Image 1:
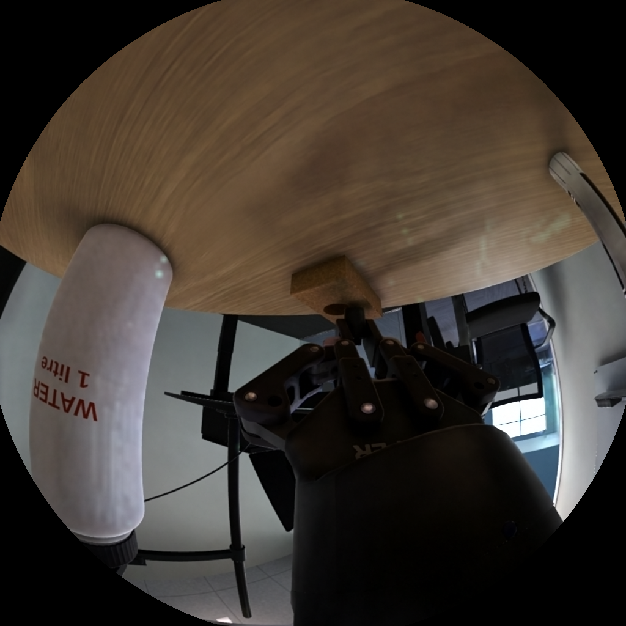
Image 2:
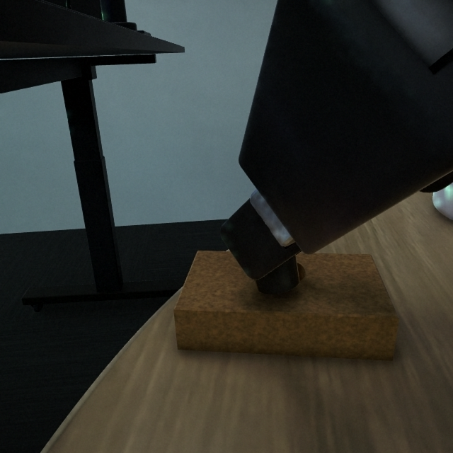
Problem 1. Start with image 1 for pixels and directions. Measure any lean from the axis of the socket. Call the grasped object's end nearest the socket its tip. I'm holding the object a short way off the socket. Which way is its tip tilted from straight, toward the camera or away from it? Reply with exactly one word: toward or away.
toward
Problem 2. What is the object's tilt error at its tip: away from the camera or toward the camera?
The tip is off by 14° toward the camera.
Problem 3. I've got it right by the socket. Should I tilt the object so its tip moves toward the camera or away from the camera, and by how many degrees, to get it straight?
Tip away from the camera, 14°
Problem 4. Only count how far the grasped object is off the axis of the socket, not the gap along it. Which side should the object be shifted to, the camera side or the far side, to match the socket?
The far side, 7.1 mm.
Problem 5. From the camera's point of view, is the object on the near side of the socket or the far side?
The near side.
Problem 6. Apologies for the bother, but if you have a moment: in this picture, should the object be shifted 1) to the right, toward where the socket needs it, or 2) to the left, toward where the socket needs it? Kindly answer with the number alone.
2
